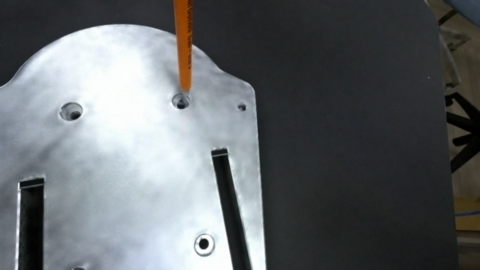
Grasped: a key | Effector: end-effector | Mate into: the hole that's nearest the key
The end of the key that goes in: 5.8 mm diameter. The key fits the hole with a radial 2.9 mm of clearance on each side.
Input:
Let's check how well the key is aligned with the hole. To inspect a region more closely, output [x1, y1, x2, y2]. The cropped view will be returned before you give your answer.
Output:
[140, 60, 240, 160]
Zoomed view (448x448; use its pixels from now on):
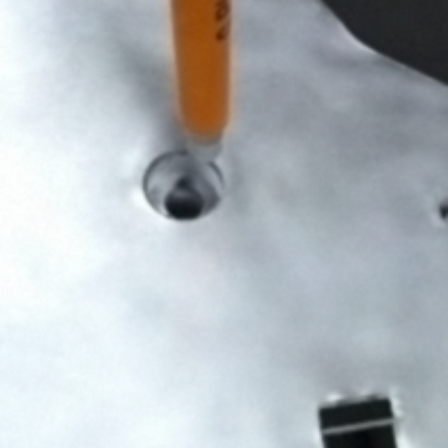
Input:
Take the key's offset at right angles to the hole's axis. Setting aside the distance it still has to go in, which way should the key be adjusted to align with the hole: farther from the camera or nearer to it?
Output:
Nearer
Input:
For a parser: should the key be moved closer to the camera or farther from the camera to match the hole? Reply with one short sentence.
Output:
It should be moved closer to the camera.
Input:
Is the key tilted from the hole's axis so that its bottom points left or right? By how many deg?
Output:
2° right
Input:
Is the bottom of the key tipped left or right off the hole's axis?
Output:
right
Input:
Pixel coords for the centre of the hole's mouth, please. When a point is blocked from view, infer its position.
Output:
(183,185)
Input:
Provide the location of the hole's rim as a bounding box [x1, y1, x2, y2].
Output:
[146, 153, 221, 218]
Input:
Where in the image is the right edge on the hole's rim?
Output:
(221,187)
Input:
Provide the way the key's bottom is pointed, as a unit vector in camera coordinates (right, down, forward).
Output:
[-0.19, 0.35, 0.92]
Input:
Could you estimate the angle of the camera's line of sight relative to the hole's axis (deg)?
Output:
27
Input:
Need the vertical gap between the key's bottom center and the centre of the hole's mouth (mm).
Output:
5.4
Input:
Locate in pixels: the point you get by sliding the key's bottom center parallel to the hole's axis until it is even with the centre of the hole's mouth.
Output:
(204,168)
